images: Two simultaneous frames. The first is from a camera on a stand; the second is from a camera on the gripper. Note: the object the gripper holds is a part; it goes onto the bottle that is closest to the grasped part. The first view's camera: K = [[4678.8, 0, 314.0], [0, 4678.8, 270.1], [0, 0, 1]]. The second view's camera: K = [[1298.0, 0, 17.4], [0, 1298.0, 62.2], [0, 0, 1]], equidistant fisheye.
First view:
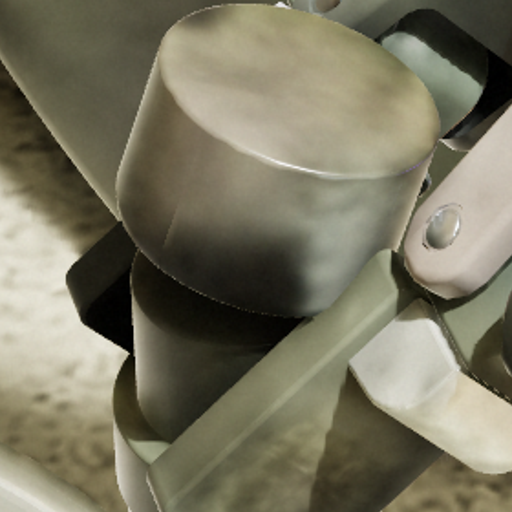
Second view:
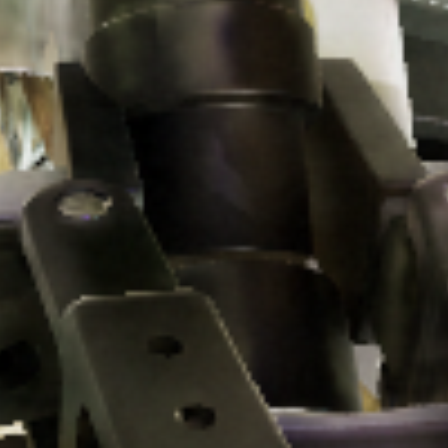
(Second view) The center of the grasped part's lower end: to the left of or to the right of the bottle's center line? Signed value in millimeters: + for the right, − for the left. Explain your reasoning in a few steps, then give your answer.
Leading end at [223, 312], bottle at [214, 267]
Gap along the axis ≈ 5.7 mm
Pushed straight on, it lands at [220, 267]
Its miss has a component of 5.9 px to the right
Scale that way ≈ 8.11 px/mm
Offset = 5.9 / 8.11 = 0.7 mm
=> 0.7
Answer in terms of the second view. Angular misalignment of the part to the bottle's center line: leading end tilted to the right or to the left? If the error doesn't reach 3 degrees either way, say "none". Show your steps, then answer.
Leading end at [223, 312]
10 mm back along its center line: [231, 387]
If it were straight, that would be at [228, 393]
The difference has a component of 3.7 px to the right
At about 8.33 px/mm, that's 3.7 / 8.33 = 0.4 mm
Its tail end leans asin(0.4 / 10) = 2° that way, so its leading end points to the left
=> none
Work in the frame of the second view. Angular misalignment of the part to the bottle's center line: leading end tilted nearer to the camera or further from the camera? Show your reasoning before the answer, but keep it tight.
If it were straight, the part would be seen about 83° from end-on
It's seen about 65° from end-on
Its tail end leans 83 - 65 = 18° nearer to the camera, so its leading end points further from the camera
=> Further
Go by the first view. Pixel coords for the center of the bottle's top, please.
[246, 268]
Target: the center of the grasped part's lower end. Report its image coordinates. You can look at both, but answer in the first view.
[250, 232]
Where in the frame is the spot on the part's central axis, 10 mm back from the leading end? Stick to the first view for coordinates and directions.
[276, 156]
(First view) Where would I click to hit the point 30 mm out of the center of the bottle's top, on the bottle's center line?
[238, 49]
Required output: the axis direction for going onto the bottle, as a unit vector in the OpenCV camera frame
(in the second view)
[-0.03, -0.95, 0.31]
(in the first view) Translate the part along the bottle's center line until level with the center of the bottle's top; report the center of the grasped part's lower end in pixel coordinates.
[251, 272]
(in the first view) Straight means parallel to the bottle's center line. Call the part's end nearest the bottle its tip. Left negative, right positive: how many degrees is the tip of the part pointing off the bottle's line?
-18°
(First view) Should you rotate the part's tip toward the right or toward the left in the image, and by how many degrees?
Toward the right, 18°
